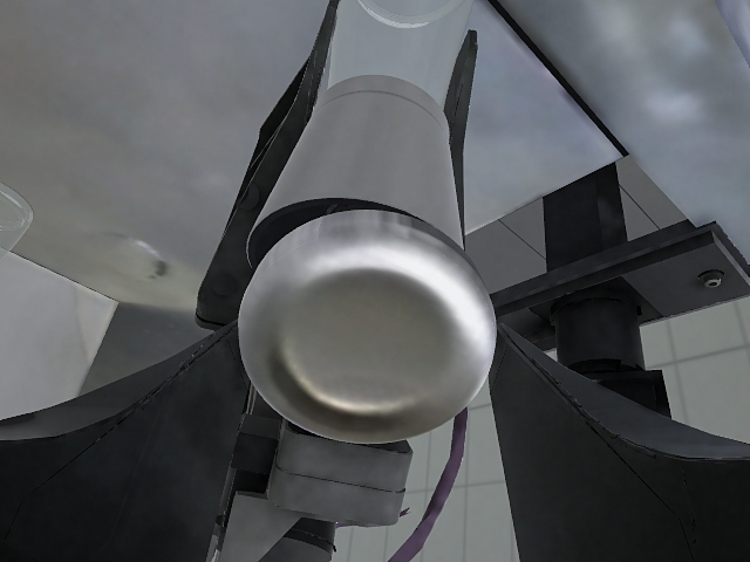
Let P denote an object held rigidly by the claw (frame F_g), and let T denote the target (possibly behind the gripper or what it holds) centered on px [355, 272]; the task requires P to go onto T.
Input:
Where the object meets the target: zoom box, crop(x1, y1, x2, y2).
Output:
crop(180, 0, 630, 450)
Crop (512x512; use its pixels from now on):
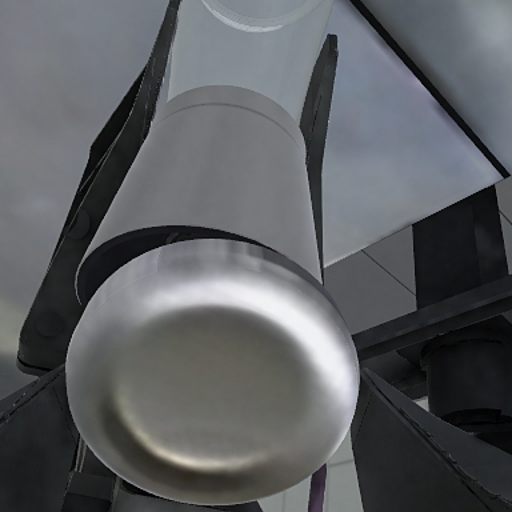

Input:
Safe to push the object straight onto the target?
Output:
Not yet. Tilt the object's tail end 2° left and 28° away from the camera, pivoting on its leading end. Shift the object 5.5 mm left and 0.8 mm away from the camera. Then push it straight on.
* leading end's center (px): (213, 369)
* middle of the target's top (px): (199, 310)
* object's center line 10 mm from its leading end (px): (211, 393)
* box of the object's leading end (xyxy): [74, 239, 352, 474]
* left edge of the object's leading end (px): (74, 349)
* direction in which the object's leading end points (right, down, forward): [0.02, -0.47, 0.88]
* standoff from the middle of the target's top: 16.1 mm
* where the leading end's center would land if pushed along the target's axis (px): (221, 312)
